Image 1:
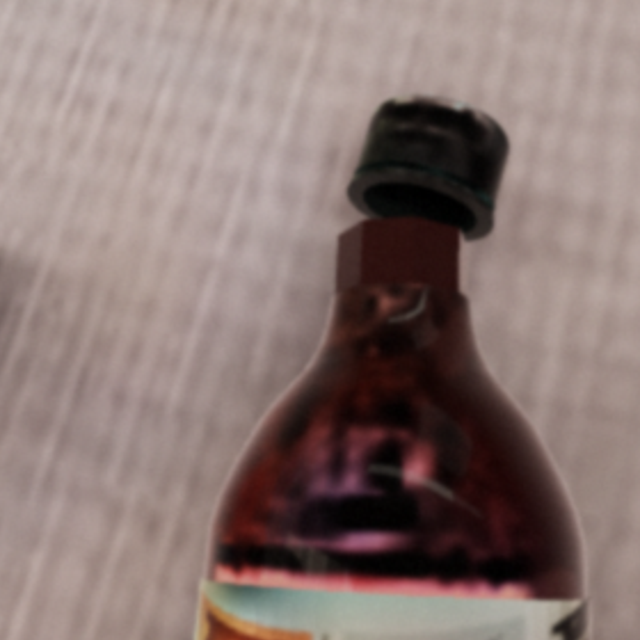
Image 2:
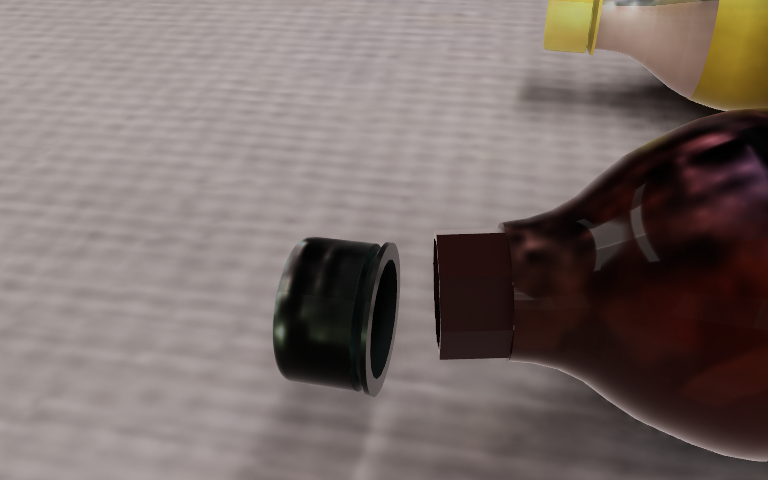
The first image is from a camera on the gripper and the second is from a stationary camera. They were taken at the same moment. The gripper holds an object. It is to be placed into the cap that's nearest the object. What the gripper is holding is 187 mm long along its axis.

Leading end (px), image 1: (403, 240)
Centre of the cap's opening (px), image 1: (419, 210)
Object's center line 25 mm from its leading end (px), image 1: (399, 373)
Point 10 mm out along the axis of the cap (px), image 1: (406, 256)
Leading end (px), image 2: (436, 293)
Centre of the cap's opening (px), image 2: (384, 318)
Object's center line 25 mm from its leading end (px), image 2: (574, 288)
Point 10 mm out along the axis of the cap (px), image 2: (435, 325)
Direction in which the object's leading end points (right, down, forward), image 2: [-1.00, 0.04, 0.03]
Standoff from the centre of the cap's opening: 10 mm
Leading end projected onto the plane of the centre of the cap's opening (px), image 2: (381, 286)
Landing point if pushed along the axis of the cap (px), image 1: (416, 191)
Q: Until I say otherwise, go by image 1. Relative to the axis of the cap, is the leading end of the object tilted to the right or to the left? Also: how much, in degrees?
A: 13° left
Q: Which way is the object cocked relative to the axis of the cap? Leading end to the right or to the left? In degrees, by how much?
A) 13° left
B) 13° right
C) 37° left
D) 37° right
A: A
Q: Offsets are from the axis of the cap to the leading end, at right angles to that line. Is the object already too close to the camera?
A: Yes
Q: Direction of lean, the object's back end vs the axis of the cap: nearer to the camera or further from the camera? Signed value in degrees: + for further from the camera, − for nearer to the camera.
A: -2
